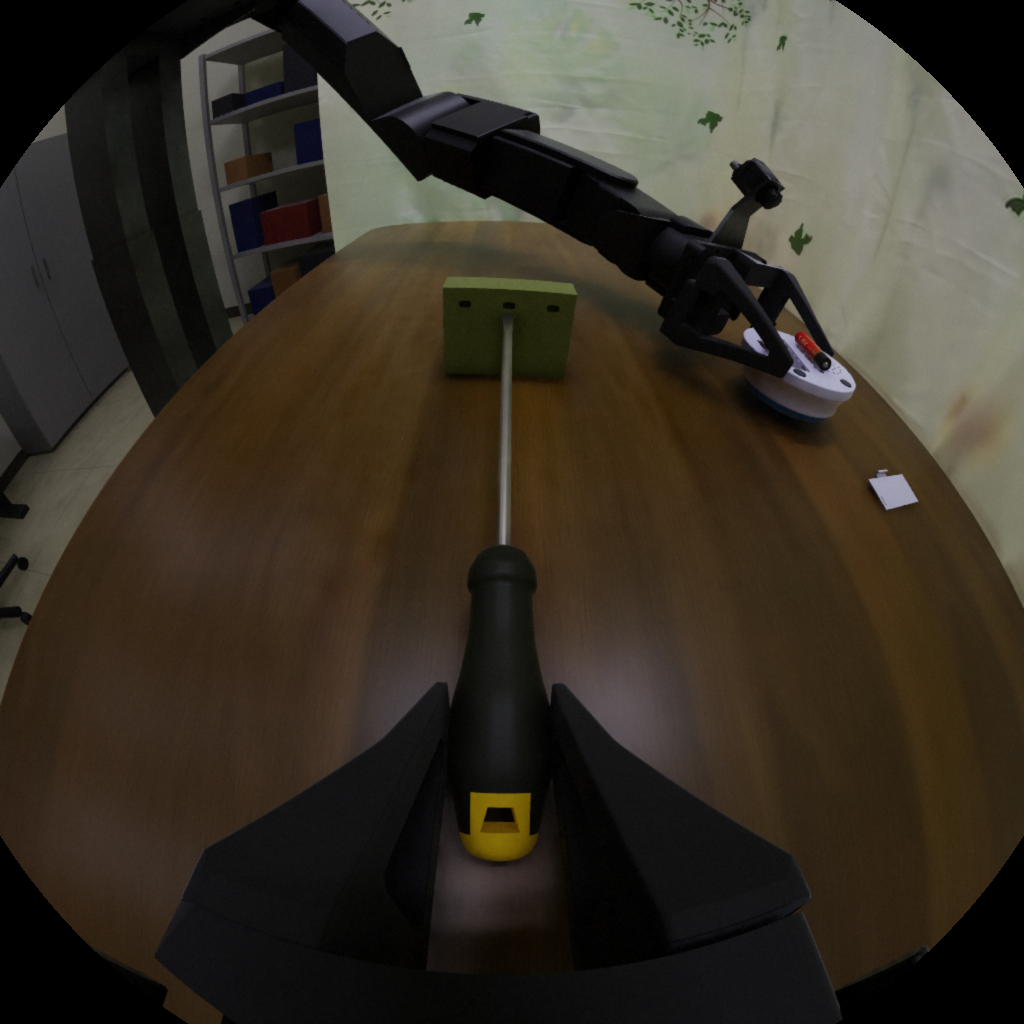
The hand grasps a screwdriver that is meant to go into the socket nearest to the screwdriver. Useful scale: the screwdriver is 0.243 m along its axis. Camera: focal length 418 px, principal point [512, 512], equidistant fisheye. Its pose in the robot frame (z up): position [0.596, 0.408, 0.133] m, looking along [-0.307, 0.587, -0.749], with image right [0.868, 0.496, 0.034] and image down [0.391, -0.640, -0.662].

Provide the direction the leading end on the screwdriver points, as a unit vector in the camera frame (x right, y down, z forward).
[0.01, -0.82, 0.57]
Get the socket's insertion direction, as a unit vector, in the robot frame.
[-0.49, 0.87, 0.00]
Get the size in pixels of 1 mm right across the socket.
1.8
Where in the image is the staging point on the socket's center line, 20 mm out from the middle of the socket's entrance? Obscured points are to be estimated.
[508, 318]
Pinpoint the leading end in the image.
[508, 313]
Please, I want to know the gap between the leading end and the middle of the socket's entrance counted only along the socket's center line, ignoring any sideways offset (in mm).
1 mm
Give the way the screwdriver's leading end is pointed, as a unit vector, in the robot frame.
[-0.49, 0.86, 0.12]
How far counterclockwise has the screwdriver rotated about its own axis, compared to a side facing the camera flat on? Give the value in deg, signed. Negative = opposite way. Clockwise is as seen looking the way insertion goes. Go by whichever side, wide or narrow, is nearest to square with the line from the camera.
-1.6
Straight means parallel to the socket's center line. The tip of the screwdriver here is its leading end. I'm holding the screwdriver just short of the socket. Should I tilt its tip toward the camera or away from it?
Away from the camera.
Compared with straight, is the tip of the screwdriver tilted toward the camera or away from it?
The tip is tilted 7.0° toward the camera.
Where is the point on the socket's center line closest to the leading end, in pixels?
[509, 306]
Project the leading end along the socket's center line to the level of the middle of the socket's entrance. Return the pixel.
[508, 313]
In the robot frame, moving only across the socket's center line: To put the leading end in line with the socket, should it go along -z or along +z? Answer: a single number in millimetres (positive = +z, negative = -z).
5
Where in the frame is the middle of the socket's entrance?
[509, 305]
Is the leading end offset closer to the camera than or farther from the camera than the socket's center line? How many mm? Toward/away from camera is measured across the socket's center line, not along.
Farther, 5 mm
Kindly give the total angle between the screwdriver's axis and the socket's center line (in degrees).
7.0 deg
